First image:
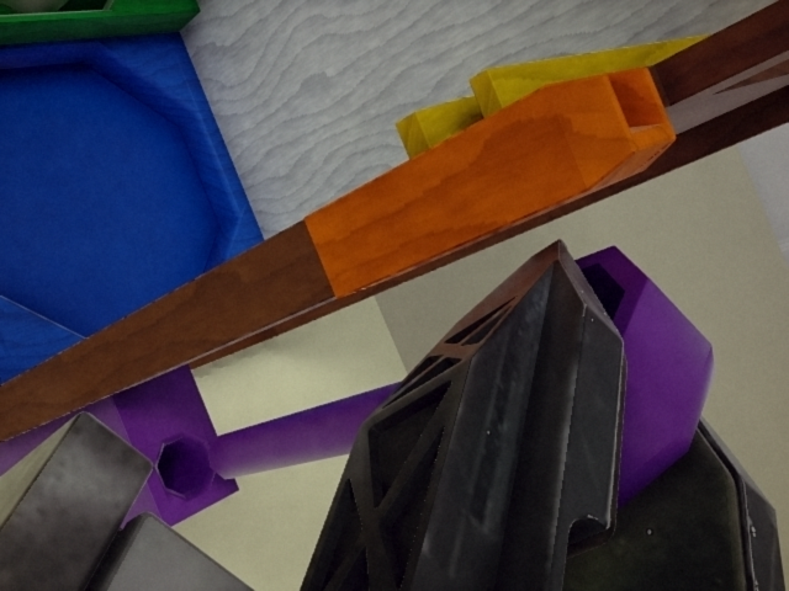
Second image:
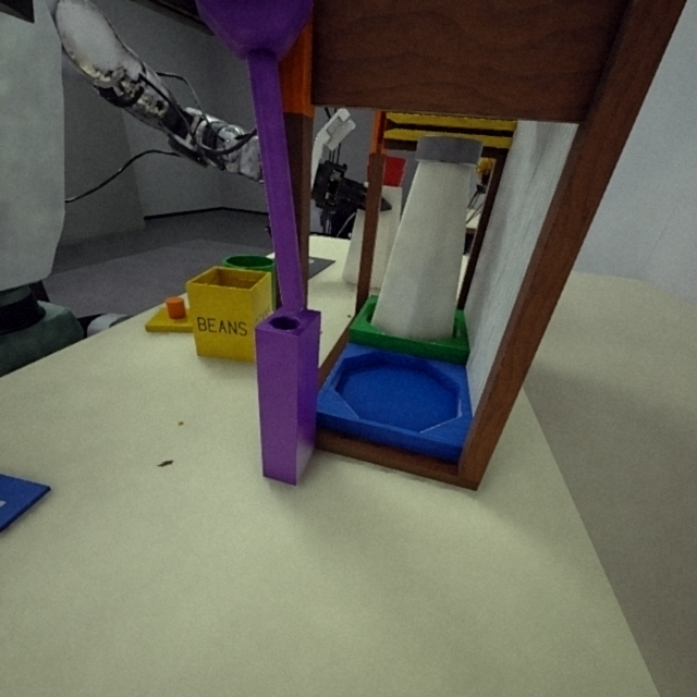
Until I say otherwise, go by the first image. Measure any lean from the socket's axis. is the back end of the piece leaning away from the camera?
no
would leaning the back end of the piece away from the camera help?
yes
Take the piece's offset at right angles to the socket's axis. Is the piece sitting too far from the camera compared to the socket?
Yes
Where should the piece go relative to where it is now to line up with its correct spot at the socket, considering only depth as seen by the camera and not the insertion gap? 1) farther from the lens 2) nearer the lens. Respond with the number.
2
